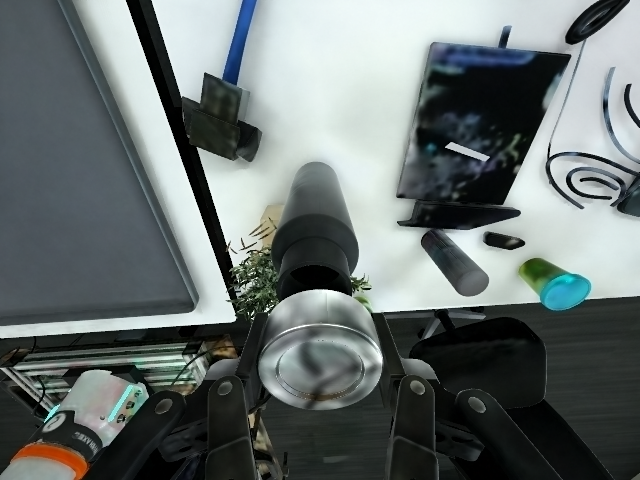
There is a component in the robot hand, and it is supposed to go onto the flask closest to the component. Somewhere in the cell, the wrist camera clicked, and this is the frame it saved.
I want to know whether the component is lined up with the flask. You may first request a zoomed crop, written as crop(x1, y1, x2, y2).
crop(210, 230, 400, 420)
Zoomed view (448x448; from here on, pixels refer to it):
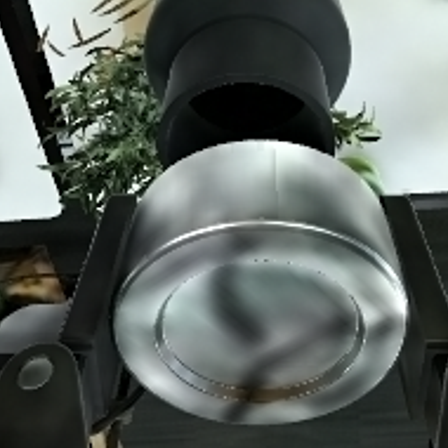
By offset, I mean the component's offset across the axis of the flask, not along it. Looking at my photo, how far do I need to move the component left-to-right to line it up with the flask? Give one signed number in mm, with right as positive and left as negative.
-3.3 mm
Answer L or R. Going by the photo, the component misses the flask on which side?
R
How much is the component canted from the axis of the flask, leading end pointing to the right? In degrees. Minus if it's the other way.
0
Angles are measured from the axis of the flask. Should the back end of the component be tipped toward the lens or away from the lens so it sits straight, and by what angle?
Away from the lens, 3°
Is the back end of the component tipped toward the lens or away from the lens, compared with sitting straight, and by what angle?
Toward the lens, 3°
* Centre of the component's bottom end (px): (259, 243)
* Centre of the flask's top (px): (246, 149)
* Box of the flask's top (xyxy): [155, 74, 336, 213]
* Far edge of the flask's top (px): (246, 214)
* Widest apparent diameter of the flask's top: 181 px
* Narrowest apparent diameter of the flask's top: 140 px
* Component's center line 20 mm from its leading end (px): (259, 324)
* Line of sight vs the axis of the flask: 41°
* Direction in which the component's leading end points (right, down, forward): [-0.01, -0.42, 0.91]
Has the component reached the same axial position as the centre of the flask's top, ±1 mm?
No
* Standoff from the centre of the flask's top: 31.2 mm
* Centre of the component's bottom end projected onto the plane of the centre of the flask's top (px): (258, 149)
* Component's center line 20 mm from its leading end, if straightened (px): (259, 328)
